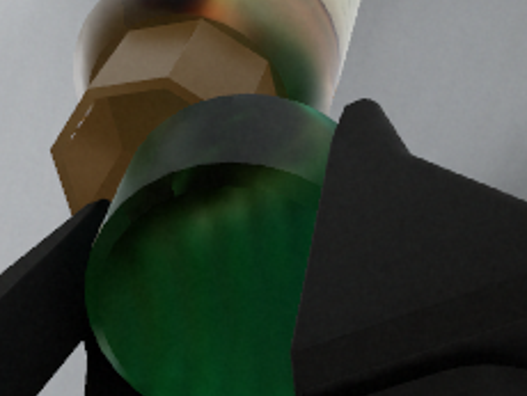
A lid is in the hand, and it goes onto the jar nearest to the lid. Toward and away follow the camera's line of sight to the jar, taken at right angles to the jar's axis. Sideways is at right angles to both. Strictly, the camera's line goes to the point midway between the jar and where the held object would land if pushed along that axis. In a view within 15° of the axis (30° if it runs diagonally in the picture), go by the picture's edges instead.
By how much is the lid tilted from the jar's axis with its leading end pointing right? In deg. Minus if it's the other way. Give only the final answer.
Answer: -2

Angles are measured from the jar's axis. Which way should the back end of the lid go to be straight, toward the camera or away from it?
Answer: Away from the camera, by 8°.

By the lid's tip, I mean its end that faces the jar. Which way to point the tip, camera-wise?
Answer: Toward the camera.
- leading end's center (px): [252, 217]
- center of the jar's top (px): [154, 175]
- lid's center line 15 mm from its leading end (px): [239, 275]
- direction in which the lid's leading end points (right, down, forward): [0.12, -0.35, 0.93]
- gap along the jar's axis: 5 mm
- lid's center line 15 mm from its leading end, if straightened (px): [227, 287]
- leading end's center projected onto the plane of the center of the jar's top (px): [259, 197]
